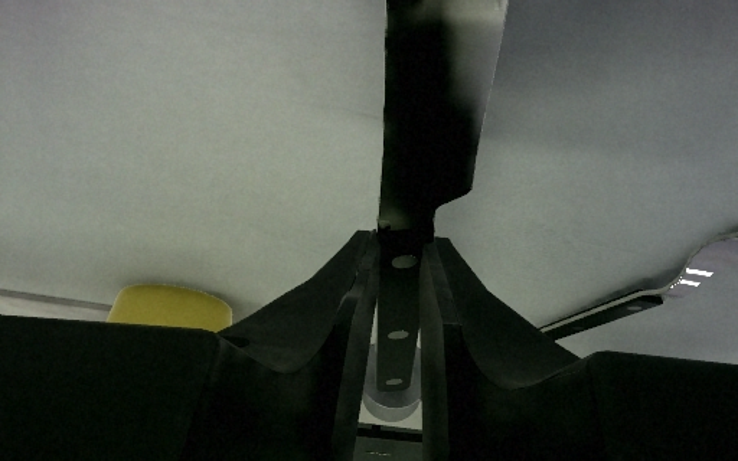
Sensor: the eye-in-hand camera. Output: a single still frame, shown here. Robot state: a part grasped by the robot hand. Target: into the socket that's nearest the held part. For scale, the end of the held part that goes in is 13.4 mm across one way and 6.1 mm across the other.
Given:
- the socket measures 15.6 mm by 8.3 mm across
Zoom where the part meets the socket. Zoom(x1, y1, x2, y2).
zoom(300, 300, 450, 450)
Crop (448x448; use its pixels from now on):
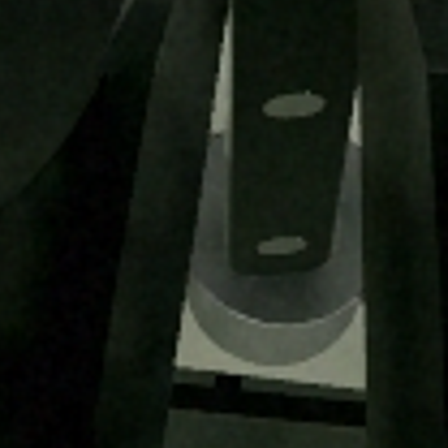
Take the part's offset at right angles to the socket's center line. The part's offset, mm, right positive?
-1.2 mm
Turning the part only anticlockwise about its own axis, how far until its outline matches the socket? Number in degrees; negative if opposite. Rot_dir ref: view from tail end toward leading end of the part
-11
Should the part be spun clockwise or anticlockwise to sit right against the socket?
clockwise
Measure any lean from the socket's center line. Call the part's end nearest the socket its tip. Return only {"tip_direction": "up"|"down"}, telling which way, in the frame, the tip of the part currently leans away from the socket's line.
{"tip_direction": "down"}
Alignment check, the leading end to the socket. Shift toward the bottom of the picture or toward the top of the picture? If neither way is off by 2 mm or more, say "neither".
Up
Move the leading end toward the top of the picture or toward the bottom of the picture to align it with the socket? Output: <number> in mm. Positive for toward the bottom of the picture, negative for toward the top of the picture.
-5.8
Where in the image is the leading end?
(276, 257)
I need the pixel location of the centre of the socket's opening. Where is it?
(283, 217)
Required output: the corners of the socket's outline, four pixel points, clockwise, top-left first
(228, 180), (343, 191), (339, 254), (222, 243)
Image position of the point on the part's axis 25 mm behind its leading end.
(281, 192)
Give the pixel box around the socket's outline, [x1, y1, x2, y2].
[222, 180, 343, 254]
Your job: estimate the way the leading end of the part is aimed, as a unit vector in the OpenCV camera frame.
[0.01, 0.53, 0.85]
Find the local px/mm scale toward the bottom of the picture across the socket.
7.5
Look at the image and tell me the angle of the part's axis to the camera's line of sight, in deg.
18
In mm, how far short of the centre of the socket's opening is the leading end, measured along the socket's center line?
Hard to tell from nearly end-on: roughly 0 to 8 mm. A look from the side would settle it.
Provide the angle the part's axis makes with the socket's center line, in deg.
8
